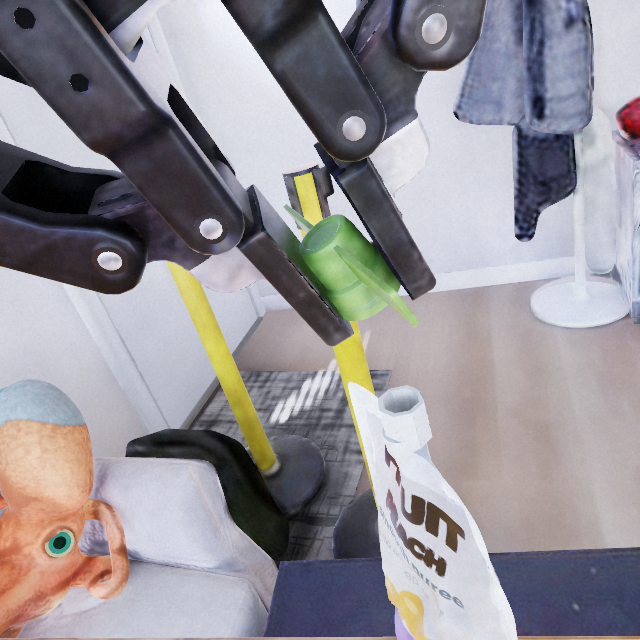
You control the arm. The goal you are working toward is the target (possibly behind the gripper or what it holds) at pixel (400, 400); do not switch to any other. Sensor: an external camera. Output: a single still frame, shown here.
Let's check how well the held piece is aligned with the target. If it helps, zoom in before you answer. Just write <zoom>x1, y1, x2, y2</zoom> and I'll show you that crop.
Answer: <zoom>220, 120, 570, 470</zoom>
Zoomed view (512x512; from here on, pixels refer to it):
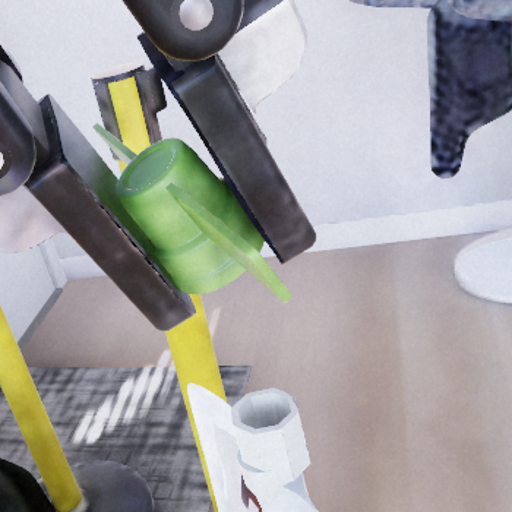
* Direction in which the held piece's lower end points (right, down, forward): [0.60, 0.61, 0.52]
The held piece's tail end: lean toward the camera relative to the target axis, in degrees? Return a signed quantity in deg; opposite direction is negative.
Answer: 10
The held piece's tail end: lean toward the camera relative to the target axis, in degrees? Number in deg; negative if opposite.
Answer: 10
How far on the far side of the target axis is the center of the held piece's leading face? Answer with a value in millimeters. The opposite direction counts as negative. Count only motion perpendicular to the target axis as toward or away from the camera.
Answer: 4
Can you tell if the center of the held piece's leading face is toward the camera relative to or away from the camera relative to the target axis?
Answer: Away
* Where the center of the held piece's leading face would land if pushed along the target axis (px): (256, 396)
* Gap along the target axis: 30 mm
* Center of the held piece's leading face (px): (220, 252)
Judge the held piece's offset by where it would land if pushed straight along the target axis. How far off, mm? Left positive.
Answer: 1 mm
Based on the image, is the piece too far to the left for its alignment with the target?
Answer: Yes
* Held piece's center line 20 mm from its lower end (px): (146, 167)
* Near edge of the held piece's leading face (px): (231, 283)
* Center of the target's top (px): (264, 410)
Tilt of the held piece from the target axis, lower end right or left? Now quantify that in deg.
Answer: Right, 22°
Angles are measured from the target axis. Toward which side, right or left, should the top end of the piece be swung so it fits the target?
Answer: right
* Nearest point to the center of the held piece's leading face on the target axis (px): (227, 262)
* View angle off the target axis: 52°
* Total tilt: 24°
